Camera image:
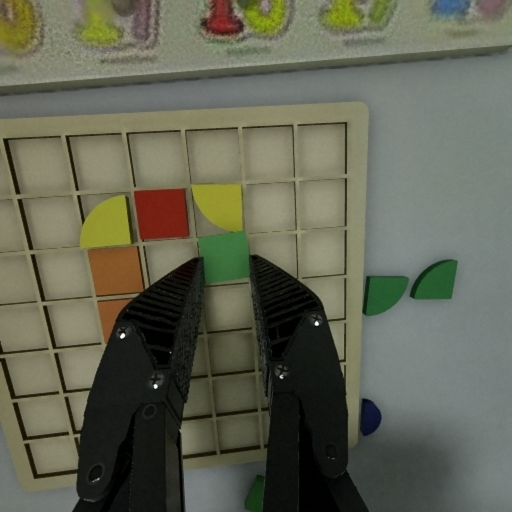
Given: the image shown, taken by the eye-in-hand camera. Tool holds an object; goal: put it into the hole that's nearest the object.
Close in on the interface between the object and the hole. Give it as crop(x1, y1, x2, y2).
crop(150, 180, 280, 310)
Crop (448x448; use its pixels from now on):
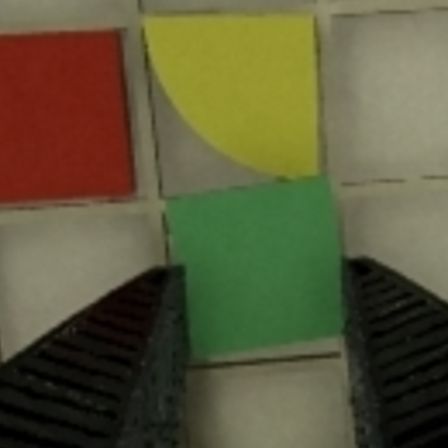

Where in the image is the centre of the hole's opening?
(253, 286)

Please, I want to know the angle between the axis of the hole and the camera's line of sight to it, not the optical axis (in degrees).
12°

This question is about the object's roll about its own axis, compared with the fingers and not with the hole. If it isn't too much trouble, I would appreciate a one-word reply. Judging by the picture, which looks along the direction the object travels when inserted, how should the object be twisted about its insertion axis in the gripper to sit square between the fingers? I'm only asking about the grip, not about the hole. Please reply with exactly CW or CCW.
CW

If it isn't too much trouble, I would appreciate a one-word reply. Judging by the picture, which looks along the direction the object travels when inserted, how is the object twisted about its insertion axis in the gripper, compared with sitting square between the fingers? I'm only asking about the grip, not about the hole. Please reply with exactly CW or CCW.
CCW

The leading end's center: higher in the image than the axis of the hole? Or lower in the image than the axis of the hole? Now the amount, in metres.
higher, 0.0043 m

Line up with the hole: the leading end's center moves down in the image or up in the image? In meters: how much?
down, 0.0043 m

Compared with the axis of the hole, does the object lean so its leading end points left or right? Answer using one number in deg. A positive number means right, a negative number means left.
1

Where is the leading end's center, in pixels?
(262, 263)

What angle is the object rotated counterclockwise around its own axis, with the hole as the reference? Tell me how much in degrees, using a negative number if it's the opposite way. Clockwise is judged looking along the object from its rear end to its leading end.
5

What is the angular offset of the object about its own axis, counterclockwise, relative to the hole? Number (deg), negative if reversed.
5

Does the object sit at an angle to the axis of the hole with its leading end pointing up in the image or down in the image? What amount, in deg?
down, 1°

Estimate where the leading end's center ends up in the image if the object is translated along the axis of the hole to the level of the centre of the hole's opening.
(262, 261)

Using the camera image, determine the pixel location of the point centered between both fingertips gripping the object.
(264, 275)

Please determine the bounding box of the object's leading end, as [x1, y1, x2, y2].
[169, 173, 351, 351]

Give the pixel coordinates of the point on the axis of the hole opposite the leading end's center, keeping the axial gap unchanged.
(252, 288)

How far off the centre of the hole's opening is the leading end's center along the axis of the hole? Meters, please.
Unclear when looking along the axis: roughly 0.0000 to 0.0120 m. A side view would help.

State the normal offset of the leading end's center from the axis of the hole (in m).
0.0046 m
